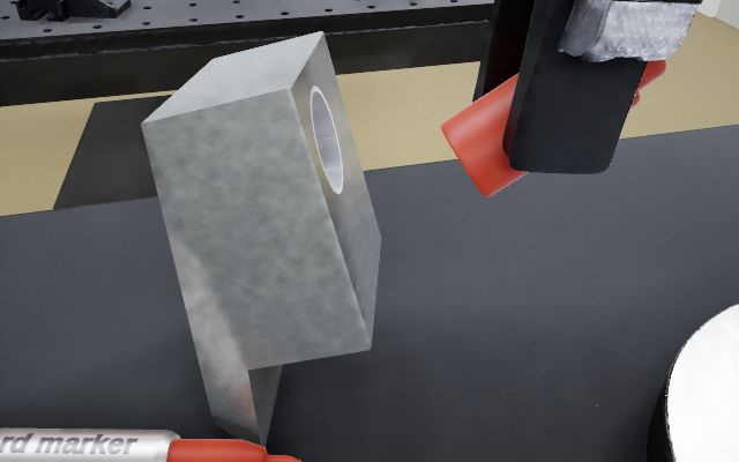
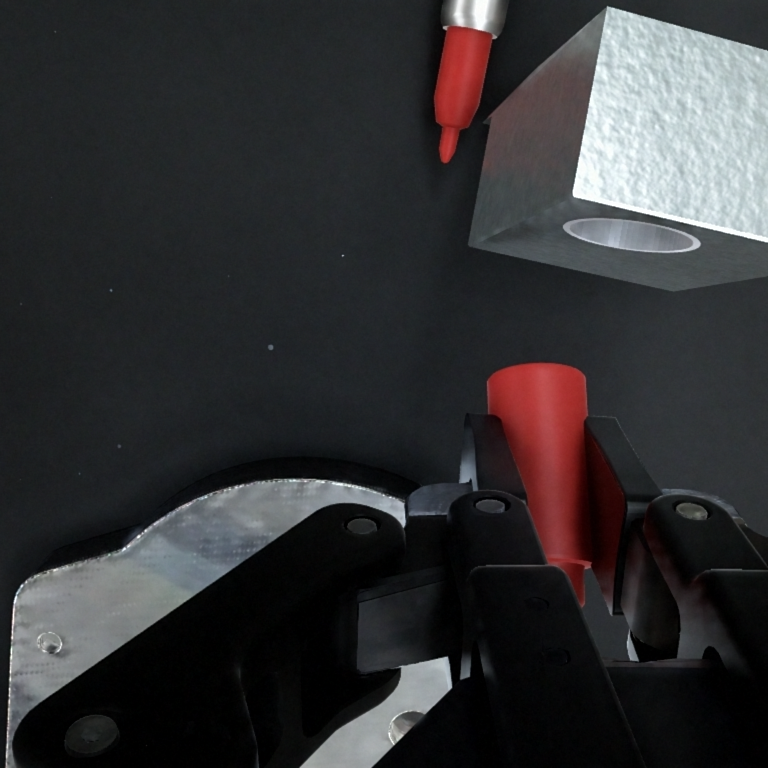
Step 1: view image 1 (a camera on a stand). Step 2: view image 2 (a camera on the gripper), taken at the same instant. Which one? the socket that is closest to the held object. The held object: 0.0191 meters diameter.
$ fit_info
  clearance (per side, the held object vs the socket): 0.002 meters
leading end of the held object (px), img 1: x=463, y=161
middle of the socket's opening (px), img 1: x=327, y=140
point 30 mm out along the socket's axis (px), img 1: x=453, y=112
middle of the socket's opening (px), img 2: x=630, y=236
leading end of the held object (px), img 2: x=535, y=379
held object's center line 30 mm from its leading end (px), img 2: x=542, y=530
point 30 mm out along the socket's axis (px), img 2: x=601, y=390
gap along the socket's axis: 29.9 mm
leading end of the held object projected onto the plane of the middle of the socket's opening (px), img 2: x=563, y=230
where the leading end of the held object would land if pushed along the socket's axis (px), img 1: x=331, y=189
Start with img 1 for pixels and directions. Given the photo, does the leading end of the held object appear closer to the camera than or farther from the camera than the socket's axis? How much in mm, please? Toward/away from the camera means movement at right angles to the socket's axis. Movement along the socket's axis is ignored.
closer, 7.1 mm
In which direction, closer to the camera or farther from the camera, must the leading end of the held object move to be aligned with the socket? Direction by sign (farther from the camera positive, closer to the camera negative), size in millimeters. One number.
7.1
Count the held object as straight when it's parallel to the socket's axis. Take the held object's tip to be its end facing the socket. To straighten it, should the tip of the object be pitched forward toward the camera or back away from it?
The tip should be pitched forward toward the camera.
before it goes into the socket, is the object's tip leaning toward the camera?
no
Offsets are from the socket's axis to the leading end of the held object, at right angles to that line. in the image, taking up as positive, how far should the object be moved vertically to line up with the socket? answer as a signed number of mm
+11.2 mm
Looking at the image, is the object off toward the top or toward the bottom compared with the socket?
It's off toward the bottom of the image.
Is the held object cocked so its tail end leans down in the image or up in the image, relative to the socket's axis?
up
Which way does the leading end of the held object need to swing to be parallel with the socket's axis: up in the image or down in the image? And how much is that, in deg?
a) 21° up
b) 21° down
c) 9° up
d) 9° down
a
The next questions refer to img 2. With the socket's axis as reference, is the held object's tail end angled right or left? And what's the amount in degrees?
right, 13°
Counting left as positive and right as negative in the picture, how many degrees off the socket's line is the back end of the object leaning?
-13°
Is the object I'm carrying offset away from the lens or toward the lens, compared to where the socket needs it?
It's offset away from the lens.
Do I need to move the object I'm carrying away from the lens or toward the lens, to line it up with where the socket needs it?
I need to move it toward the lens.
